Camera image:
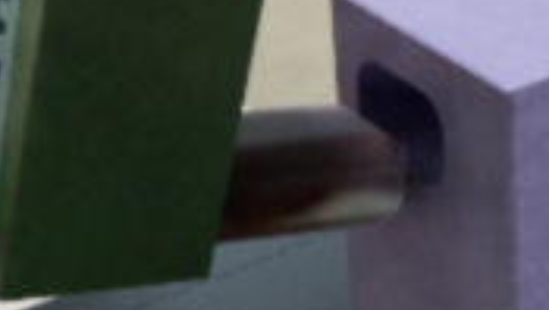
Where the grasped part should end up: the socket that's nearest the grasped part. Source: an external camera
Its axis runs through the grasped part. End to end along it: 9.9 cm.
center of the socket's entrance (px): x=400, y=122
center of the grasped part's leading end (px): x=378, y=161
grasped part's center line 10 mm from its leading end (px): x=305, y=168
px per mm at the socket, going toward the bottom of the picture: 8.9
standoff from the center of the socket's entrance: 2.0 mm
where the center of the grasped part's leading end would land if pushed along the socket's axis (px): x=393, y=155

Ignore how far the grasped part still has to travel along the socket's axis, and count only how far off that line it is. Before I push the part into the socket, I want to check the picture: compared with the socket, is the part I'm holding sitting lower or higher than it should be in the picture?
lower

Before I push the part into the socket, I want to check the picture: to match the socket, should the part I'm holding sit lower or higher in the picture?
higher

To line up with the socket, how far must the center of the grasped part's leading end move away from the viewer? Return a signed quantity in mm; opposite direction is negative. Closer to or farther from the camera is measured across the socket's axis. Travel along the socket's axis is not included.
-4.3

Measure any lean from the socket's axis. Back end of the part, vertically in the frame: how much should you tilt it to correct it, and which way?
12°, down

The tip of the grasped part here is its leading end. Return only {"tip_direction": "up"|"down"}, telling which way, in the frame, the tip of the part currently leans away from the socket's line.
{"tip_direction": "down"}

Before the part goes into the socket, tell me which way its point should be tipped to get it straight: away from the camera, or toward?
Toward

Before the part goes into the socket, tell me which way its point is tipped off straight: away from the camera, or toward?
Away
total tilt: 15°
